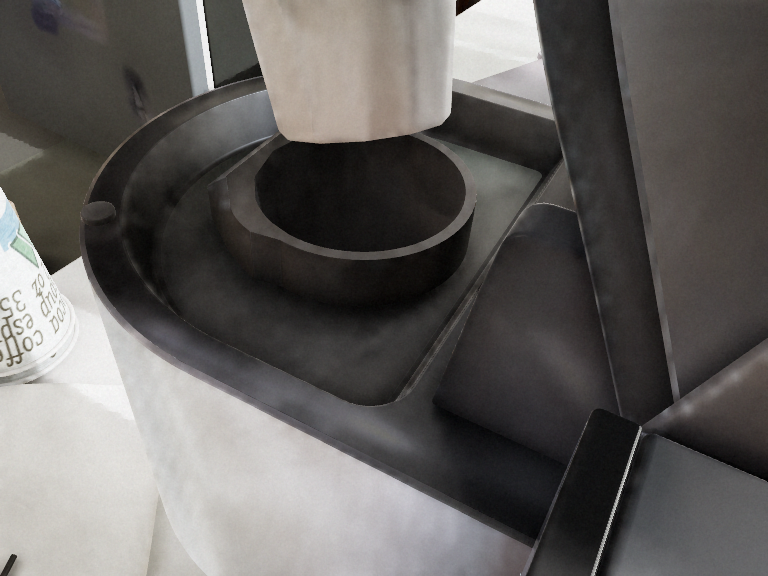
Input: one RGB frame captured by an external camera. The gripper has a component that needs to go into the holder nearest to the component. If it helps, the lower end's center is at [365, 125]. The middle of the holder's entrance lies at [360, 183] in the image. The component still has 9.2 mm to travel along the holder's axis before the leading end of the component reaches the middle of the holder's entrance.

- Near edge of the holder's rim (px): [358, 251]
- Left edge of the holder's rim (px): [255, 179]
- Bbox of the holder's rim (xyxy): [256, 130, 464, 251]
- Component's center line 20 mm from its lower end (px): [354, 28]
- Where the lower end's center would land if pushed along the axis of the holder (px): [363, 161]
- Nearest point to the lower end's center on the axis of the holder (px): [361, 147]
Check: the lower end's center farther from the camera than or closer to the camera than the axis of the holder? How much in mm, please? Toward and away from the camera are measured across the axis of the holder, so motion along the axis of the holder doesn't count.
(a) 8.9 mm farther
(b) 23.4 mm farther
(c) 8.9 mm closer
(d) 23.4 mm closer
a
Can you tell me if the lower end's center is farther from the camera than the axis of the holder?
Yes
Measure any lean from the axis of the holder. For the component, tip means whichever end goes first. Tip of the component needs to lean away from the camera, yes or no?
Yes
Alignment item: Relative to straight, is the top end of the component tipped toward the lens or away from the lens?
The top end is tipped 20° away from the lens.
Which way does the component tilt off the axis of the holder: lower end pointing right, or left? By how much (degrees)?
Right, 8 degrees
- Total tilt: 21 degrees
